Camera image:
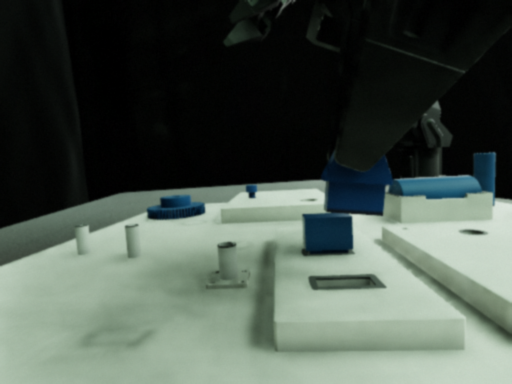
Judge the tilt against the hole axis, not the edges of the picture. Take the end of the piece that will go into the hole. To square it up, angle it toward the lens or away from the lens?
Away from the lens

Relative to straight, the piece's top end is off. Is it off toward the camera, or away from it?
away

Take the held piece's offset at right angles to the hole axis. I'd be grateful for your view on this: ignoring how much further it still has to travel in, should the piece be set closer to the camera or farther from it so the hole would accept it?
closer

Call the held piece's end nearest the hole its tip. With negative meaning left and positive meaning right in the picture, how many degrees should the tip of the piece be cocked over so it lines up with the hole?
6°

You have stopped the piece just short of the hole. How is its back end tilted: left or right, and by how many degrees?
Right, 6°

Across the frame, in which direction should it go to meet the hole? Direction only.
left

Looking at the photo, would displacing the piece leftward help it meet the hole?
Yes

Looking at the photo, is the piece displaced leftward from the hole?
No
